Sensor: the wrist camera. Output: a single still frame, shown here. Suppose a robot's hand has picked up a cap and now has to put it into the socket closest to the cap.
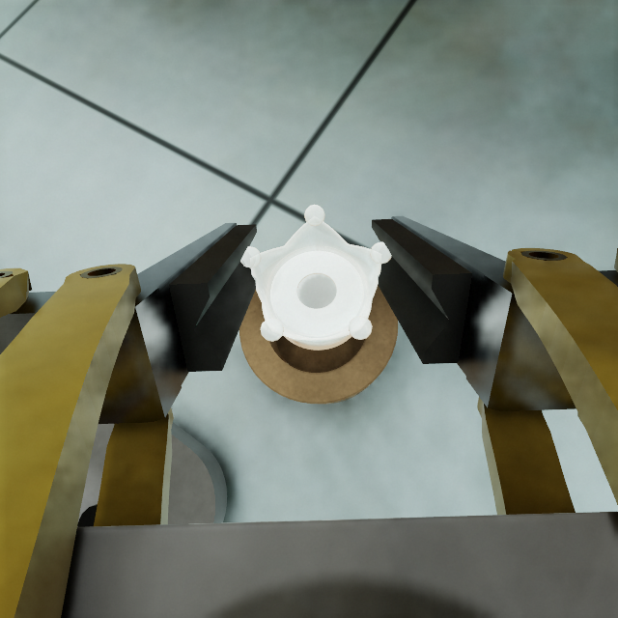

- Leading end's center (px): (318, 305)
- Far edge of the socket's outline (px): (300, 275)
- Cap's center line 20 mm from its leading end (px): (316, 284)
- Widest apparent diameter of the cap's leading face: 92 px
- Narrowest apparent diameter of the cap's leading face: 86 px
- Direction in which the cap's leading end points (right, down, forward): [0.06, 0.35, 0.93]
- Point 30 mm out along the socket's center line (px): (308, 300)
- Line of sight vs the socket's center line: 15°

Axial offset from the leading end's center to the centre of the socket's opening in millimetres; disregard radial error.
Hard to tell from nearly end-on: probably 6 to 22 mm. A look from the side would help.
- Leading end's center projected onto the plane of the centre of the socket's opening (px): (319, 311)
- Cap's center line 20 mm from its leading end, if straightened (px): (313, 289)

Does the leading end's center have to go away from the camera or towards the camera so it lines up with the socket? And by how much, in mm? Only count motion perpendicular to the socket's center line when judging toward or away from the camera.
3.7 mm towards

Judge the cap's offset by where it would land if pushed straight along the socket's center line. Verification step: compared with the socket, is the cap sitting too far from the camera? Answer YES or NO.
YES

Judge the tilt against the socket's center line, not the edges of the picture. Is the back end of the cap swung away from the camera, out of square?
Yes

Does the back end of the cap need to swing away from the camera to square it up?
No

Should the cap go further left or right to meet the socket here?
left

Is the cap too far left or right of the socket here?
right
